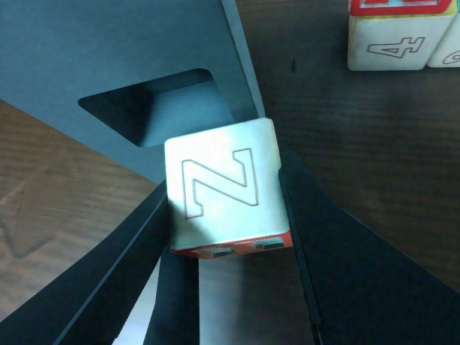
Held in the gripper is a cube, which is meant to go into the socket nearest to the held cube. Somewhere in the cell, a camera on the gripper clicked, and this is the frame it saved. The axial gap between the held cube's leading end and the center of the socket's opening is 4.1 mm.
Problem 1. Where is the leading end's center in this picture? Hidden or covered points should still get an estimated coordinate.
(227, 149)

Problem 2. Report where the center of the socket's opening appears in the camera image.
(166, 115)

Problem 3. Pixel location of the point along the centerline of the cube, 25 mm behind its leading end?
(238, 230)

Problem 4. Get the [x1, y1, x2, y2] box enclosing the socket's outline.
[71, 65, 237, 148]

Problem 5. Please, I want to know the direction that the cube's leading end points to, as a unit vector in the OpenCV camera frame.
[-0.12, -0.93, 0.35]

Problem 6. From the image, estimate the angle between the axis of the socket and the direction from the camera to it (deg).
61°

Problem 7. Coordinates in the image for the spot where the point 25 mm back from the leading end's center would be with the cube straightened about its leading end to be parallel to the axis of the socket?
(238, 231)

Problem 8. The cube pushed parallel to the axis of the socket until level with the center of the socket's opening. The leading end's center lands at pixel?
(225, 137)

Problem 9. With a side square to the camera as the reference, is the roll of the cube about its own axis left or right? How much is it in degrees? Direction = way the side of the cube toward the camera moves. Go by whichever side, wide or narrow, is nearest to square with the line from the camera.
left, 10°

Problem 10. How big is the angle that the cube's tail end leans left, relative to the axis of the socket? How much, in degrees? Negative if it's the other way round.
0

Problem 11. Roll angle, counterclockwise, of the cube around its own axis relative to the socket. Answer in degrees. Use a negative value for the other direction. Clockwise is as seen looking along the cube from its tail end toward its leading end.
-1

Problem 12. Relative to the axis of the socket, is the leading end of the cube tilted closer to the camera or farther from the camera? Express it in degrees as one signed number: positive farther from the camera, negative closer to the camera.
3

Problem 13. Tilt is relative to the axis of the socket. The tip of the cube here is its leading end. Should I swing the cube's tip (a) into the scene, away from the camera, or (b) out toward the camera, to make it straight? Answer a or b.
b

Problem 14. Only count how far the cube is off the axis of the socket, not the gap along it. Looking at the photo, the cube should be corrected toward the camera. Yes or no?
Yes

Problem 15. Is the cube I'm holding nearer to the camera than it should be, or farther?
It's farther than it should be.
